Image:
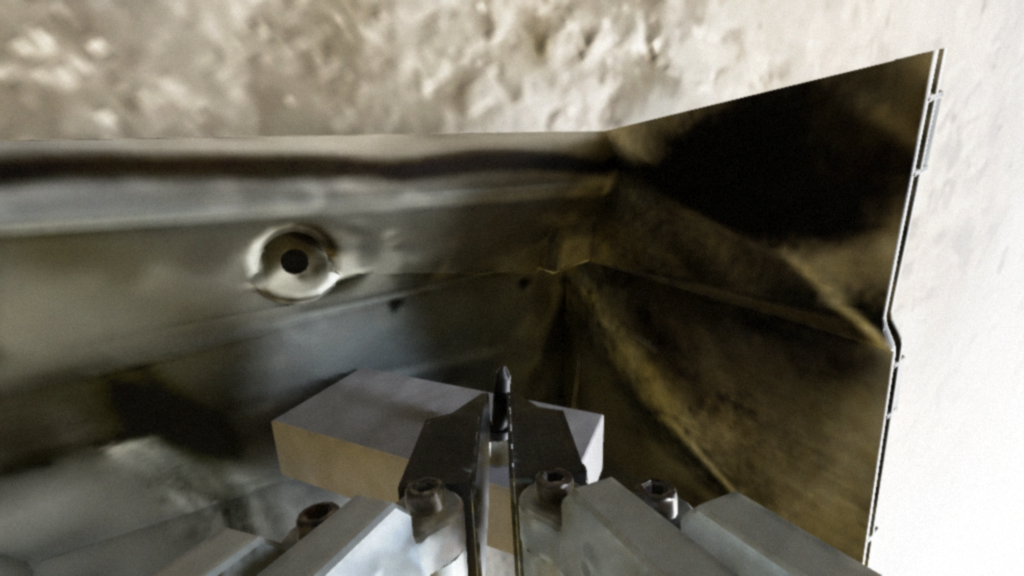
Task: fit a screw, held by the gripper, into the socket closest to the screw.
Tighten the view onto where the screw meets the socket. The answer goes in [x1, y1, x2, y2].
[410, 330, 580, 500]
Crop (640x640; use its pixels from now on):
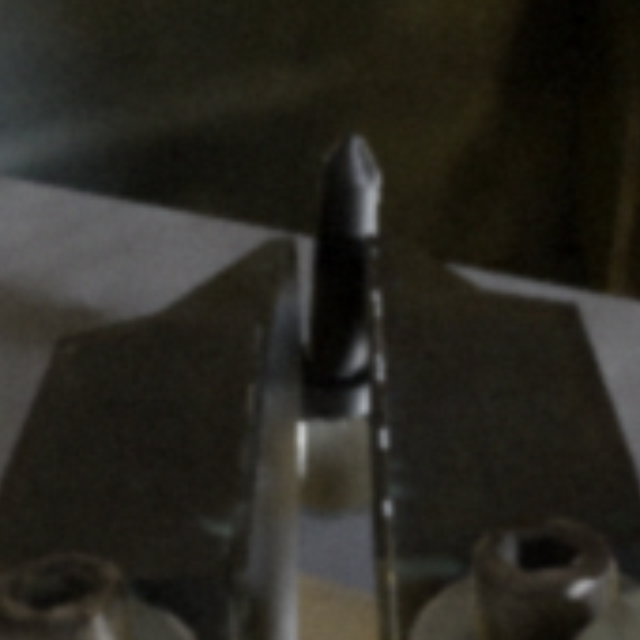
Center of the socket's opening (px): x=337, y=461
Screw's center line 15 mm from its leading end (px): x=345, y=220
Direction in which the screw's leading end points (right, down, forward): [-0.07, 0.96, 0.28]
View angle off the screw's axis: 56 degrees
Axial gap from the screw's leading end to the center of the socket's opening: 1.2 mm
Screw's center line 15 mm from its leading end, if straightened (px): x=326, y=219
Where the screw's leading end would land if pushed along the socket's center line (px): x=333, y=407

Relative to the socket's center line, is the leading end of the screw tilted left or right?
Left

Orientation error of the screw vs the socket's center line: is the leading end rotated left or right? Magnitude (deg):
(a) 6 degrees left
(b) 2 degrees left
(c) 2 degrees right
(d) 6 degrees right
a

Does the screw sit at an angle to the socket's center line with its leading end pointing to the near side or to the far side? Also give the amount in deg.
1 degree to the far side

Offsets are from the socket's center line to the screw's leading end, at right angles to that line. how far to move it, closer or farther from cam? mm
closer, 6.7 mm
